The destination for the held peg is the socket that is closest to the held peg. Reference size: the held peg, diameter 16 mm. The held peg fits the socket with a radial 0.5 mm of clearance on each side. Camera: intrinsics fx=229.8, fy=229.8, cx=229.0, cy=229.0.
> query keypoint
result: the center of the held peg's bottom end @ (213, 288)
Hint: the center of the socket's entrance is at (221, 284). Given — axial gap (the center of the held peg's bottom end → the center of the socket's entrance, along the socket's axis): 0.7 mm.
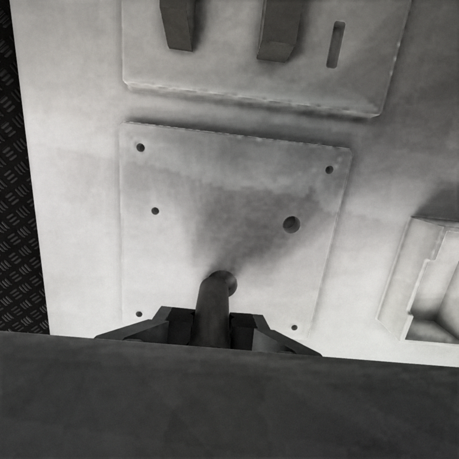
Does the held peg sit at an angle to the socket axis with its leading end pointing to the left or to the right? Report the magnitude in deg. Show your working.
Leading end at (213, 288)
30 mm back along its center line: (210, 326)
If it were straight, that would be at (210, 325)
The difference has a component of 0.8 px to the right
At about 2.34 px/mm, that's 0.8 / 2.34 = 0.3 mm
Its tail end leans asin(0.3 / 30) = 1° that way, so its leading end points to the left
Answer: 1° left
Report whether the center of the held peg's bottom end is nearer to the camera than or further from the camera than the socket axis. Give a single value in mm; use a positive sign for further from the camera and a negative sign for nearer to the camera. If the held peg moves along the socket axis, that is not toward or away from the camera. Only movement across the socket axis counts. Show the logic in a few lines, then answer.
Leading end at (213, 288), socket at (221, 284)
Gap along the axis ≈ 0.7 mm
Pushed straight in, it lands at (214, 288)
Its miss has a component of 4.1 px further from the camera
Scale that way ≈ 1.61 px/mm
Offset = 4.1 / 1.61 = 2.5 mm
Answer: 2.5
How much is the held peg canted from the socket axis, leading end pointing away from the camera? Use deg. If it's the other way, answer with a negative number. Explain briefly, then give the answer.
If it were straight, the held peg would be seen about 31° from end-on
It's seen about 32° from end-on
Its tail end leans 32 - 31 = 1° further from the camera, so its leading end points nearer to the camera
Answer: -1
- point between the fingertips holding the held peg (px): (210, 325)
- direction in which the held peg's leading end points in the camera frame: [-0.02, -0.29, 0.96]
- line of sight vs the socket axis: 29°
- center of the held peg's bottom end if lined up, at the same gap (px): (221, 285)
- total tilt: 1°
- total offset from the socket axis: 4.9 mm
